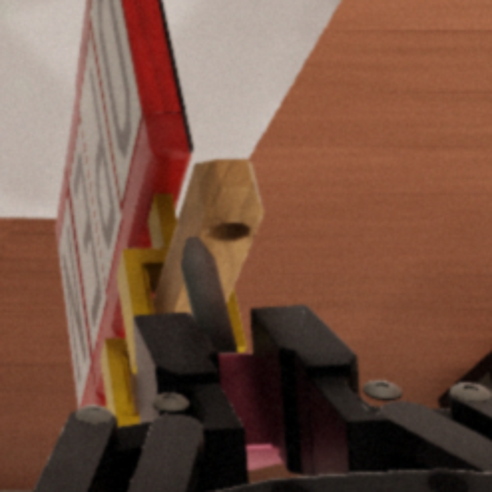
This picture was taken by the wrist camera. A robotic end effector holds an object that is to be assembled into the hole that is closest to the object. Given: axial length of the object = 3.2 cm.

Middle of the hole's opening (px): [228, 231]
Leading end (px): [192, 238]
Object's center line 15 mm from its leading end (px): [215, 336]
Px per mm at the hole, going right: 6.6
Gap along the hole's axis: 2.3 mm
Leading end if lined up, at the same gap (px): [231, 245]
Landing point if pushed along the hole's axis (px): [189, 224]
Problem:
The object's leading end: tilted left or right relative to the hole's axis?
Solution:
Left
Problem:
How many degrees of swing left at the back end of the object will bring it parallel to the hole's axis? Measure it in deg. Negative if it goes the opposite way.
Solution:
2
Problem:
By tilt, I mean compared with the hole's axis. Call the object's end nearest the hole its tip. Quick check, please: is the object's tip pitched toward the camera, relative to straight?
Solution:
Yes
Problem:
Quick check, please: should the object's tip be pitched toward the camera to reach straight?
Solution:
No
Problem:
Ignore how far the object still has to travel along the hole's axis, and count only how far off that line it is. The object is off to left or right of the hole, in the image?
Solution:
Left
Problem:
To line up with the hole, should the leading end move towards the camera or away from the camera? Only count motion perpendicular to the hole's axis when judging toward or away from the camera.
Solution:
Away
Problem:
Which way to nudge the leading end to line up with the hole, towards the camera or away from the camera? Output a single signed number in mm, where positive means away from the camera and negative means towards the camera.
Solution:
4.6
